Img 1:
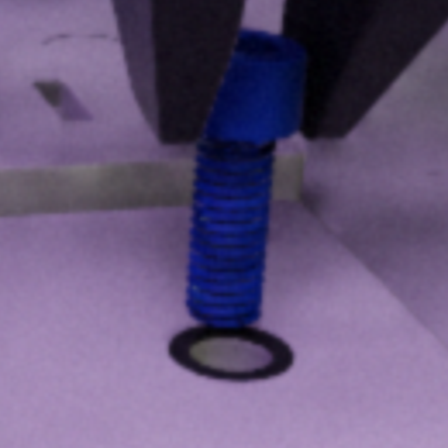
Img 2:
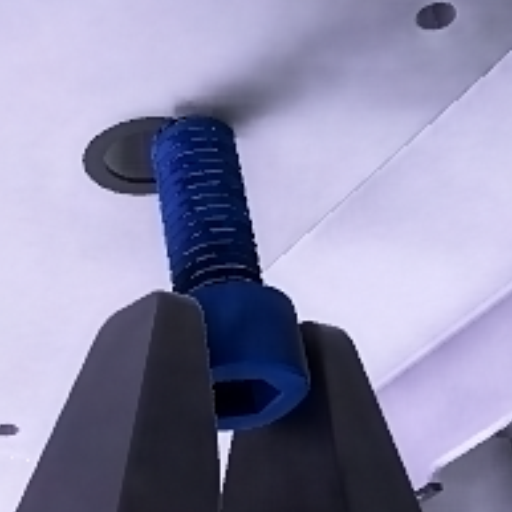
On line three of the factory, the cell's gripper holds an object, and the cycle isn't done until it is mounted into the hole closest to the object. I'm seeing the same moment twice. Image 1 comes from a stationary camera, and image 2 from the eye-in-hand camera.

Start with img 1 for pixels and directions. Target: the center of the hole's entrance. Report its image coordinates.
(231, 351)
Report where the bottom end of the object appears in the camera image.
(222, 311)
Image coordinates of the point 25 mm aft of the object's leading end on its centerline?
(240, 77)
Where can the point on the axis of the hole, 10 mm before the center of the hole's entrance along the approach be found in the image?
(239, 262)
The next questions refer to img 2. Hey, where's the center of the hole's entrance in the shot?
(148, 157)
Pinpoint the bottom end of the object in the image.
(192, 139)
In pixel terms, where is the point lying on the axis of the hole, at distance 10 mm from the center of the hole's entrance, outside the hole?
(157, 242)
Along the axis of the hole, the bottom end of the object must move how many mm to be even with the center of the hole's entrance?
2 mm
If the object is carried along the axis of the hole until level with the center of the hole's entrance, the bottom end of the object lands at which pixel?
(190, 126)
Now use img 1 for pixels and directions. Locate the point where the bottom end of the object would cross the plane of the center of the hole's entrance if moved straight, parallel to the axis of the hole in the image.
(221, 325)
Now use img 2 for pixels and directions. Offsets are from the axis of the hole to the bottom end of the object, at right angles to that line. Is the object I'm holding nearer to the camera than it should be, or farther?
It's nearer than it should be.
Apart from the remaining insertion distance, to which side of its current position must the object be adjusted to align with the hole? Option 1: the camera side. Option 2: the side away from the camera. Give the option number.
2
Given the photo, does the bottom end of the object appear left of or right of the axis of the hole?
Right
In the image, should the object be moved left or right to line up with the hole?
Left
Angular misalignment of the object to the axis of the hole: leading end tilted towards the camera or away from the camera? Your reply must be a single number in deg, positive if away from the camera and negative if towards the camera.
2
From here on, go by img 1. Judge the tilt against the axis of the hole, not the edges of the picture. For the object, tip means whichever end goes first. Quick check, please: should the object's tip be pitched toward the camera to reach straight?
No
